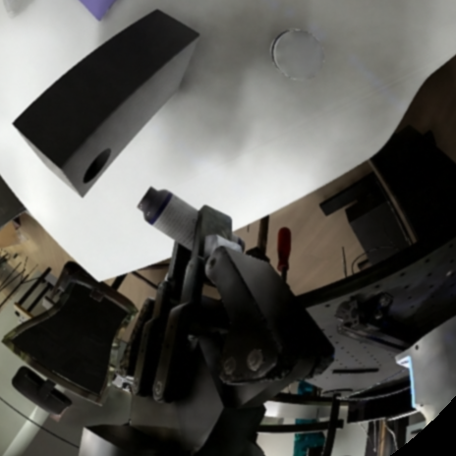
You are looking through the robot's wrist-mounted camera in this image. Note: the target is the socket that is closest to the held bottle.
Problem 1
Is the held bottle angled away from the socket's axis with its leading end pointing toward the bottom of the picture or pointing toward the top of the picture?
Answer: Down
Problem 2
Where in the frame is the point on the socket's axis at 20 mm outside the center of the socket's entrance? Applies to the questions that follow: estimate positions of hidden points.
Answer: (124, 187)
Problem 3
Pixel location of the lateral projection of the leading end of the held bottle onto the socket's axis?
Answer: (140, 199)
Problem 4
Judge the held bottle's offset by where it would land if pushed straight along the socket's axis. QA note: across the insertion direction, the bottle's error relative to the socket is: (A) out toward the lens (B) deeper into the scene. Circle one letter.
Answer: B
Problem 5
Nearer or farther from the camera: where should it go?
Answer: nearer
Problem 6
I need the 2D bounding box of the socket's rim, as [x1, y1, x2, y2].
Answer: [83, 148, 111, 183]
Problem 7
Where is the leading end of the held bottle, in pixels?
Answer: (143, 196)
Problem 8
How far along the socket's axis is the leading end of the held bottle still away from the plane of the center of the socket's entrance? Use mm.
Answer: 30.8 mm
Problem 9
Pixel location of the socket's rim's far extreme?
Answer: (101, 169)
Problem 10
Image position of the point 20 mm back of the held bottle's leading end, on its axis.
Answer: (170, 215)
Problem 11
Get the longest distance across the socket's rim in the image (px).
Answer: 43
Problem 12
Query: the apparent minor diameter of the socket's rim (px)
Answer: 12
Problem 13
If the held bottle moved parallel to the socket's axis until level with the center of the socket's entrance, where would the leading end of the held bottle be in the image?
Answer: (104, 166)
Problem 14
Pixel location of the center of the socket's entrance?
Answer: (97, 166)
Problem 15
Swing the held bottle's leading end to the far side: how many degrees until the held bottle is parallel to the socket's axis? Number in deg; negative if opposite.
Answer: 2
